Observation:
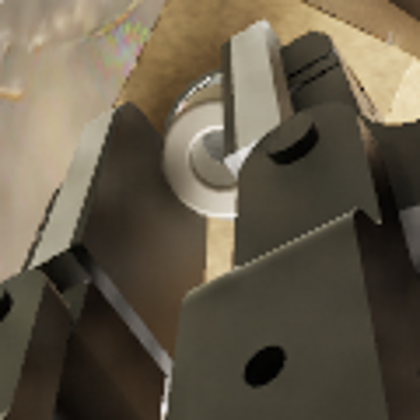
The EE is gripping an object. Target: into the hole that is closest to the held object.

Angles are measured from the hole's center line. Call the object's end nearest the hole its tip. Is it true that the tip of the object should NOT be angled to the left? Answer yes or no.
no
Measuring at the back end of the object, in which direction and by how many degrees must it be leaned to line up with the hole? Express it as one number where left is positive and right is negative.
-6°
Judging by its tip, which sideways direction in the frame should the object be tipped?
Left
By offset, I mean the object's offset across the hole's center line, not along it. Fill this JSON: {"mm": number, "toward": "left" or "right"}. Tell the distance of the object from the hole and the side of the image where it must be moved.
{"mm": 1, "toward": "right"}
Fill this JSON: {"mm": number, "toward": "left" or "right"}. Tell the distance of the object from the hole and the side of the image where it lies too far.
{"mm": 1, "toward": "left"}
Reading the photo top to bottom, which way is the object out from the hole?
Toward the top
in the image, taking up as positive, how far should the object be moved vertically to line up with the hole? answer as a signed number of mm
-1 mm
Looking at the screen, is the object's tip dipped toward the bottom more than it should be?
No
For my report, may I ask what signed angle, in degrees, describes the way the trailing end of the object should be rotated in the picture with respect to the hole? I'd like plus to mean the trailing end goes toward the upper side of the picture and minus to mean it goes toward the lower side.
+13°
